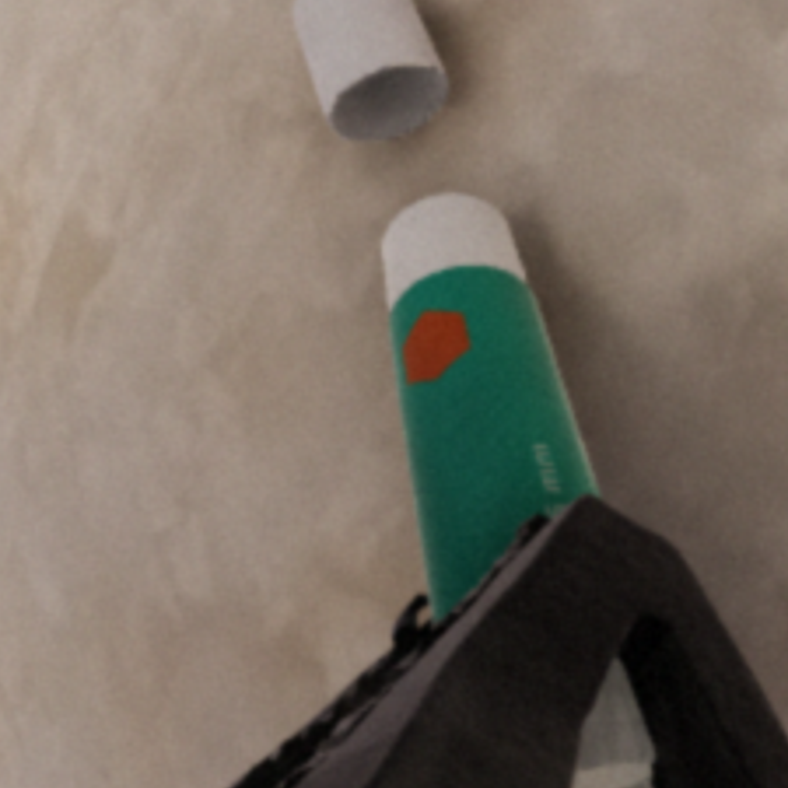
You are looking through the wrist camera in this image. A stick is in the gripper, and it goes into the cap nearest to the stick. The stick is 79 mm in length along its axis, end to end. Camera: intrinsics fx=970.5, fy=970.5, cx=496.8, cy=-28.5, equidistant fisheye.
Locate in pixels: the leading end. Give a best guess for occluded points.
(446,243)
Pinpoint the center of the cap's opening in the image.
(388,104)
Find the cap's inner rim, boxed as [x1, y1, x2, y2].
[330, 65, 445, 141]
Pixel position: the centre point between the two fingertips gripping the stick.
(546,604)
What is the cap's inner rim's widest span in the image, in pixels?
122
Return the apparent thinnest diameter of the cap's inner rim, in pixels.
67
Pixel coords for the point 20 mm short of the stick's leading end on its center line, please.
(468,343)
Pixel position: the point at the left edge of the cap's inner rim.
(331,127)
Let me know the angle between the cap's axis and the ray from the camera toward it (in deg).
57
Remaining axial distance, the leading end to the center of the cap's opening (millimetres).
23.8 mm
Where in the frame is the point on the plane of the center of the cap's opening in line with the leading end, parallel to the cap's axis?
(392,110)
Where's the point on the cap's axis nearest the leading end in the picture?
(443,238)
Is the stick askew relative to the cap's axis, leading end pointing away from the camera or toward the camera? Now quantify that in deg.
26° away
